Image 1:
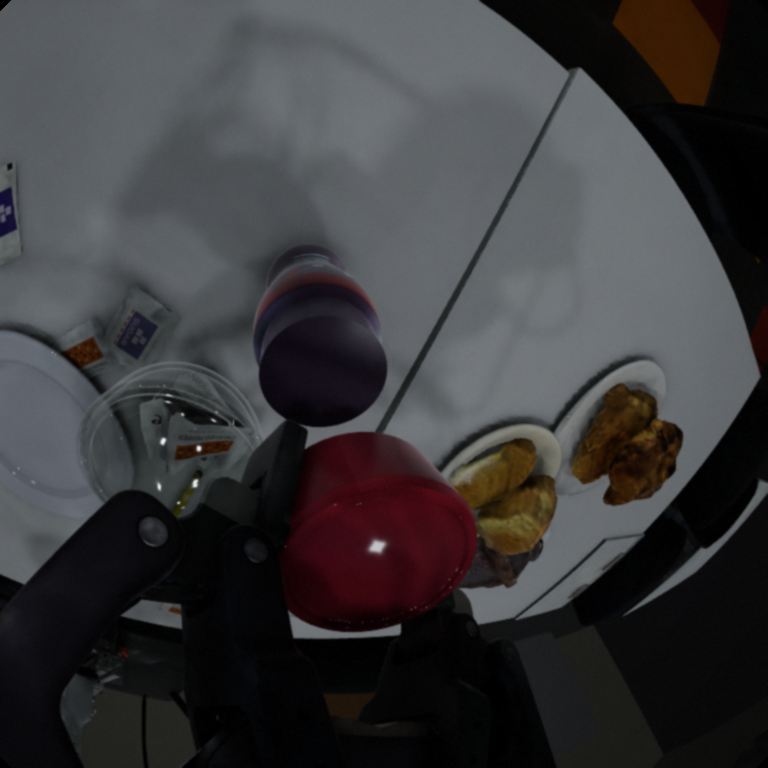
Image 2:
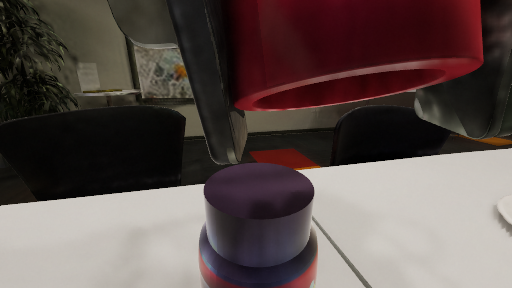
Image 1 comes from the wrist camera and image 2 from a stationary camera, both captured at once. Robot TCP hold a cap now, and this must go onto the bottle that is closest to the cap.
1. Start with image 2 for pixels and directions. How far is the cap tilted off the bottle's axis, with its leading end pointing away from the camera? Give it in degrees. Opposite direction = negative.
-13
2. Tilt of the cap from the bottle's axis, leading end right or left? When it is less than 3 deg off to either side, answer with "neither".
right
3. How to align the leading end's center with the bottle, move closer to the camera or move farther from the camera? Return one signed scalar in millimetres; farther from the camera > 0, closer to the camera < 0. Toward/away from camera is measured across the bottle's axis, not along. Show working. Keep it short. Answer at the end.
Image 2: leading end at (334, 96), bottle at (259, 184)
Image 1: leading end at (355, 509), bottle at (324, 376)
Let g be the gap along the axis, d the offset away from image 2's camera, and s the offset to the right in image 2
s ≈ 21.3 mm
In image 2 it looks 22.2 mm out along the axis: 0.87 g + 0.48 d - 0.07 s = 22.2
In image 1 it looks 0.9 mm across the axis (right is positive): 0.82 d + 0.57 s = 0.9
Solving: g = 34.8 mm, d = -13.7 mm
=> 13.7
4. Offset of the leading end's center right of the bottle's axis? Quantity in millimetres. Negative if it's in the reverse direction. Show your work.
Leading end at (334, 96), bottle at (259, 184)
Gap along the axis ≈ 34.7 mm
Pushed straight on, it lands at (320, 212)
Its miss has a component of 62.2 px right
Scale that way ≈ 2.92 px/mm
Offset = 62.2 / 2.92 = 21.3 mm
=> 21.3
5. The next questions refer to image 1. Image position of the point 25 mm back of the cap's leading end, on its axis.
(379, 566)
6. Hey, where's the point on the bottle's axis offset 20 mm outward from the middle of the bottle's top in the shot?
(331, 413)
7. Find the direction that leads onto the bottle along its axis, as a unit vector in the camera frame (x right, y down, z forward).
[-0.23, -0.53, 0.82]
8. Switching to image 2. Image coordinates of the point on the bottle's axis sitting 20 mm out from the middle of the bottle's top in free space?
(259, 134)
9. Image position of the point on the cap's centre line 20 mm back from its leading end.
(327, 15)
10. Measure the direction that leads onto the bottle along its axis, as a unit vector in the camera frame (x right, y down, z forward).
[-0.01, 0.95, 0.31]
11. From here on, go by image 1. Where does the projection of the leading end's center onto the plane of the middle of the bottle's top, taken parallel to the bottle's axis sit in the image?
(338, 434)
